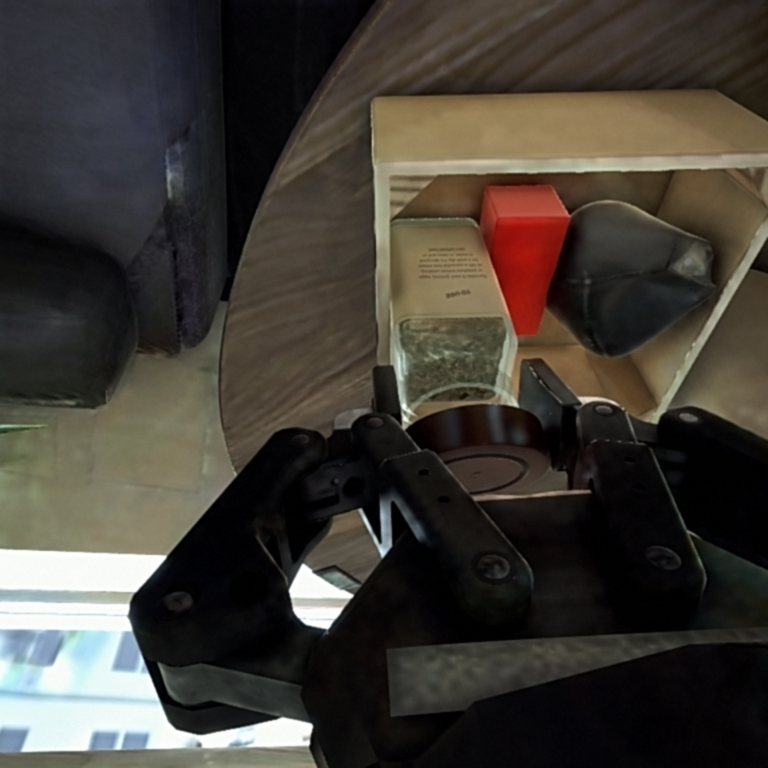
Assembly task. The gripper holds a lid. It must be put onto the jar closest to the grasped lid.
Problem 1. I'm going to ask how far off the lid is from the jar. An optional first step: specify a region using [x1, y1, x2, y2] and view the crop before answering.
[350, 340, 580, 570]
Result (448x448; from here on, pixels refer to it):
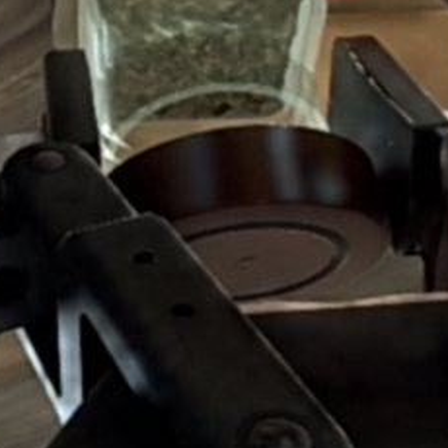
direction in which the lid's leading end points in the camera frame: [-0.05, -0.84, 0.54]
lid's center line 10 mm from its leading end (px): (240, 251)
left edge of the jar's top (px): (103, 183)
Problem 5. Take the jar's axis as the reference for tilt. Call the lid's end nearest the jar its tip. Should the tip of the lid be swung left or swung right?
It should be swung left.
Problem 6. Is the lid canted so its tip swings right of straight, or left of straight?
Right
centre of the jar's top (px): (216, 163)
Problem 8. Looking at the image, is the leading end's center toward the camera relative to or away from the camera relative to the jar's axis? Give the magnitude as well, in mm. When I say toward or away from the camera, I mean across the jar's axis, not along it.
3 mm toward
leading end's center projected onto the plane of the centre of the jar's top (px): (223, 151)
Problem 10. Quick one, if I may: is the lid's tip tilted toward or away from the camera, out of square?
Toward
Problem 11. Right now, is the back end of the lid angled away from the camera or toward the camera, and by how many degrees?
Away from the camera, 12.0 degrees
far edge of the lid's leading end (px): (241, 245)
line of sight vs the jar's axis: 50.9°
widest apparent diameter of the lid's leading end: 281 px
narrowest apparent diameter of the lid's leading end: 119 px
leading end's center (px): (231, 192)
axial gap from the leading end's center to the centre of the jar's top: 9 mm
